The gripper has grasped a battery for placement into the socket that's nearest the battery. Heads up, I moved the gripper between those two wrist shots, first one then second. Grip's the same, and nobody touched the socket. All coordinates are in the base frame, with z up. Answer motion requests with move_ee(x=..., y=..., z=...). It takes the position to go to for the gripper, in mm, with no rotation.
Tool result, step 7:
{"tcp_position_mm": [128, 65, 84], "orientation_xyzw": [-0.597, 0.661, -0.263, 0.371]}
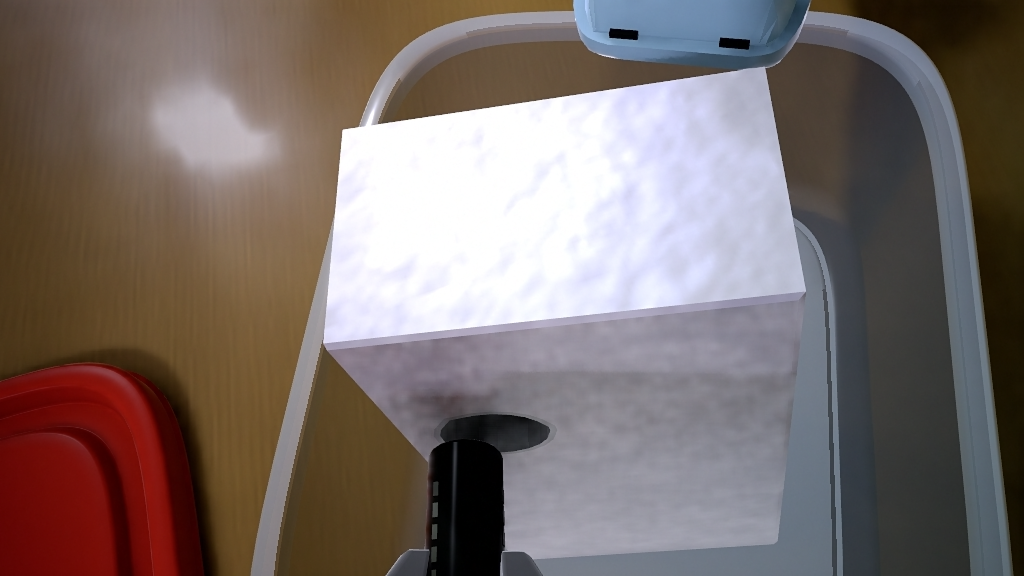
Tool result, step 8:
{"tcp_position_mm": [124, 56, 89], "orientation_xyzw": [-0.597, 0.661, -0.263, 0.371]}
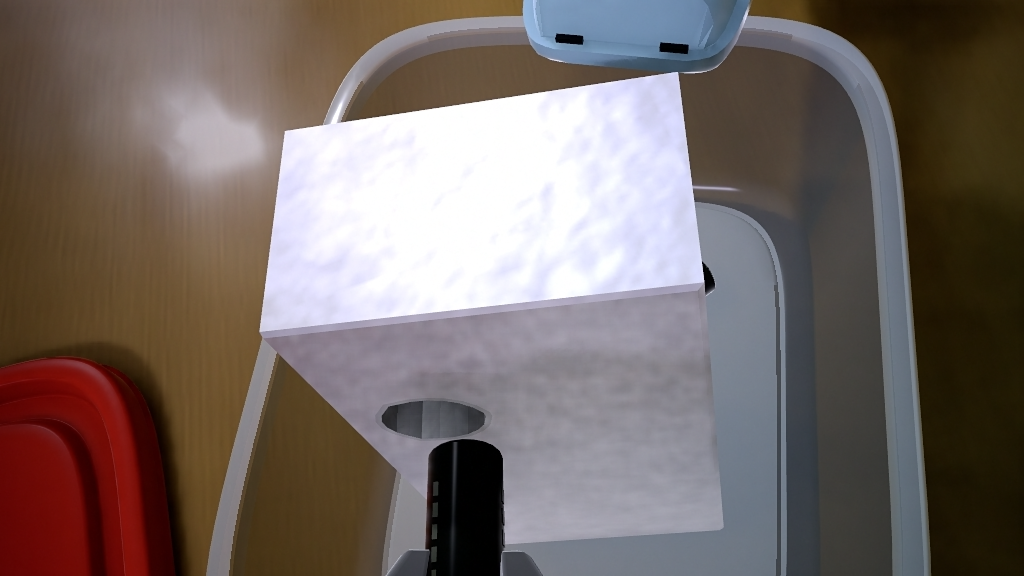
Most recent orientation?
[-0.597, 0.661, -0.263, 0.371]

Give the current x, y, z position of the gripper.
[124, 56, 89]

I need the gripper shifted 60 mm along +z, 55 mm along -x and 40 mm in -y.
move_ee(x=69, y=16, z=149)

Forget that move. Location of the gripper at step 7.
[128, 65, 84]
